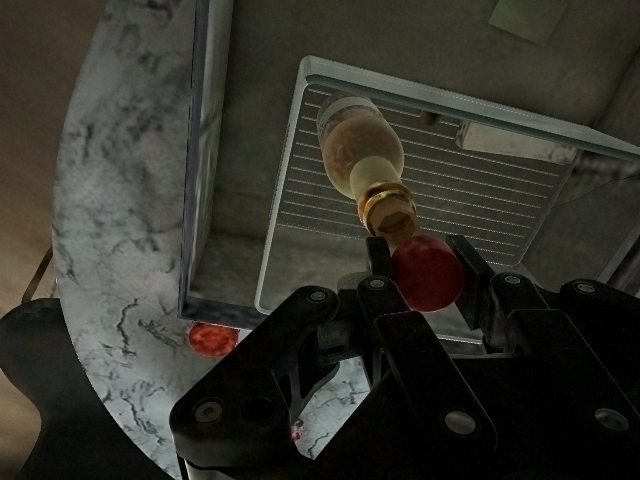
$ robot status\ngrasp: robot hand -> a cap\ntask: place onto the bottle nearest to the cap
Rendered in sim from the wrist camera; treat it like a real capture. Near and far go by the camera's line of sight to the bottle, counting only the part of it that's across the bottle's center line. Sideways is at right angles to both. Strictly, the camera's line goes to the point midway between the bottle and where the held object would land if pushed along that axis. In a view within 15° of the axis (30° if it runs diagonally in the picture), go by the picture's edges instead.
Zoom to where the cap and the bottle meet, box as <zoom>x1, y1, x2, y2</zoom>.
<zoom>340, 160, 480, 300</zoom>
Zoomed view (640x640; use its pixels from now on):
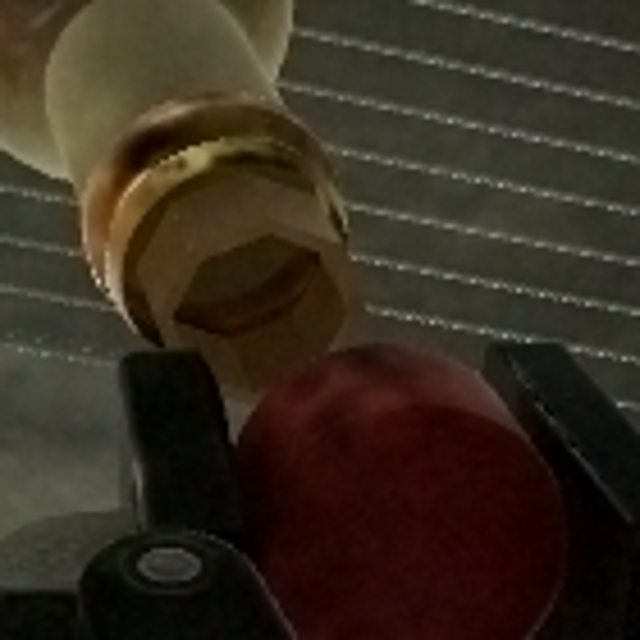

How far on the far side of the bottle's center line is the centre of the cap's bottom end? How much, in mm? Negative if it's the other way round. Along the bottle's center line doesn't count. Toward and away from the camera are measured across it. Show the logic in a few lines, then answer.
Leading end at [372, 482], bottle at [259, 315]
Gap along the axis ≈ 24.1 mm
Pushed straight on, it lands at [300, 337]
Its miss has a component of 37.0 px to the far side
Scale that way ≈ 9.08 px/mm
Offset = 37.0 / 9.08 = 4.1 mm
Final answer: +4.1

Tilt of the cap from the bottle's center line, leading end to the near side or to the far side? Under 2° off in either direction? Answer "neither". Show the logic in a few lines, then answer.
If it were straight, the cap would be seen about 38° from end-on
It's seen about 28° from end-on
Its tail end leans 38 - 28 = 10° to the near side, so its leading end points to the far side
Final answer: far side
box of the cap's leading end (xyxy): [225, 341, 520, 615]
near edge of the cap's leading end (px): [312, 358]
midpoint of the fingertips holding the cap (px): [332, 443]
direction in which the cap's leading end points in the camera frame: [0.00, -0.36, 0.93]
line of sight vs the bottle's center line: 32°
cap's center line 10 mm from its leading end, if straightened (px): [408, 555]
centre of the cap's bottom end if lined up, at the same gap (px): [327, 459]
